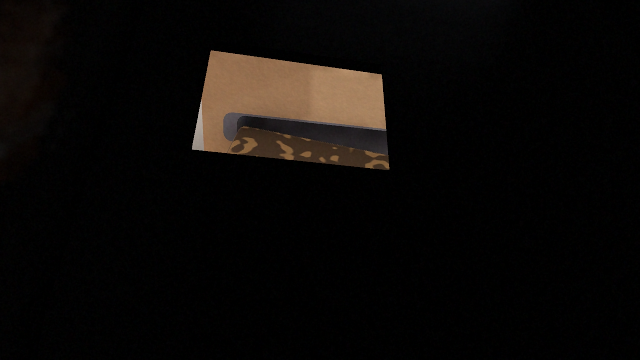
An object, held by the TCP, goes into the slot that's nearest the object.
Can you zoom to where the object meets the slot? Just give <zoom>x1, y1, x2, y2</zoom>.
<zoom>210, 0, 560, 350</zoom>
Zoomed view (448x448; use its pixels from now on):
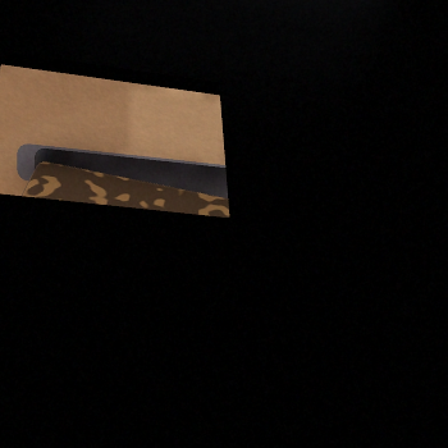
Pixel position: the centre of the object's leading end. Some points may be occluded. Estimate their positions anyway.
(145, 191)
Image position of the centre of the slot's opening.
(145, 175)
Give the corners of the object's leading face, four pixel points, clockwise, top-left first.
(40, 157), (255, 201), (247, 224), (40, 182)
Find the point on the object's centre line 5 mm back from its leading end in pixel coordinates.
(143, 200)
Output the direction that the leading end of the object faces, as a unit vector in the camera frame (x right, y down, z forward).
[0.15, -0.65, 0.75]
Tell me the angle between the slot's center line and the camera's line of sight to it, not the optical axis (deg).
35°
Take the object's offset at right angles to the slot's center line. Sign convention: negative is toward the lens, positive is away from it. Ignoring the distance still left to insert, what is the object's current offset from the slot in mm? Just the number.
2.0
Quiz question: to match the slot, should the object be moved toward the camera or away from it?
Toward it
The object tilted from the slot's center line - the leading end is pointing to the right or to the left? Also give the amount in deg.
Right, 9°
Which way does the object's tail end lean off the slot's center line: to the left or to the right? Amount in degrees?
Left, 9°
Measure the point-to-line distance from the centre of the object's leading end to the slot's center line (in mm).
2.0 mm
